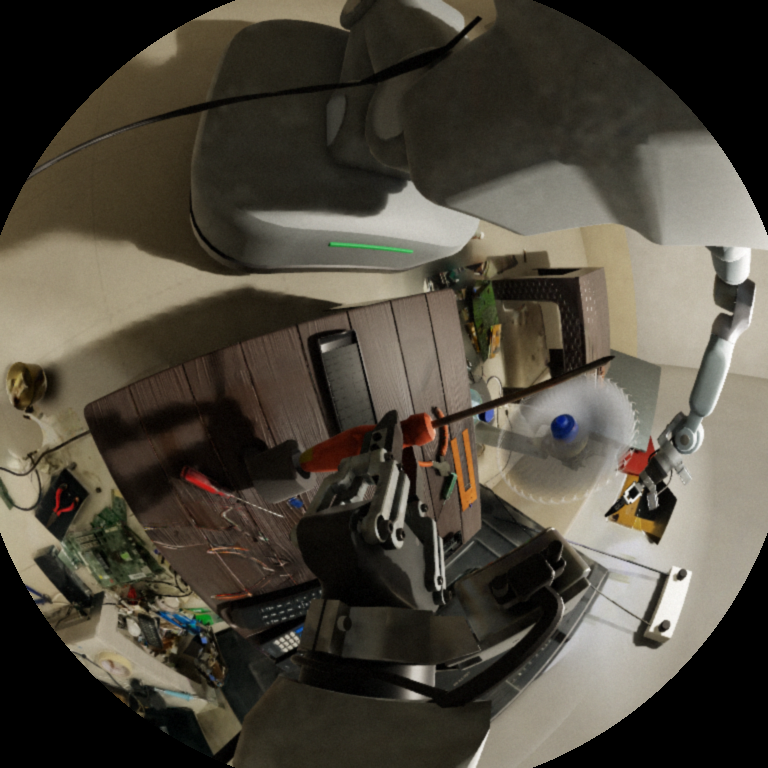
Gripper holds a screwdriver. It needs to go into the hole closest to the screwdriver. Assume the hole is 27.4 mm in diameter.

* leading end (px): (303, 462)
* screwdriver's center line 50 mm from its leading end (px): (355, 448)
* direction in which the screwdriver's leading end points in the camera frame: [-0.90, 0.34, 0.27]
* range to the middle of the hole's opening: 24.0 cm
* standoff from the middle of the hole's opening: 2.7 mm
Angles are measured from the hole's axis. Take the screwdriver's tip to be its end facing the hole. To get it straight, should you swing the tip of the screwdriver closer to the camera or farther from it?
closer
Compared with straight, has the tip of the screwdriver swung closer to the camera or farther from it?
farther
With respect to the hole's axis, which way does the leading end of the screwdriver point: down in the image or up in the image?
up
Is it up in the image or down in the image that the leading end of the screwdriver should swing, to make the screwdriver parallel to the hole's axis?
down
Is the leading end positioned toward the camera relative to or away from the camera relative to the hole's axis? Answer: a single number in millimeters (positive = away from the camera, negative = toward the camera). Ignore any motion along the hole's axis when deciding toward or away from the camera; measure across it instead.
-1.7
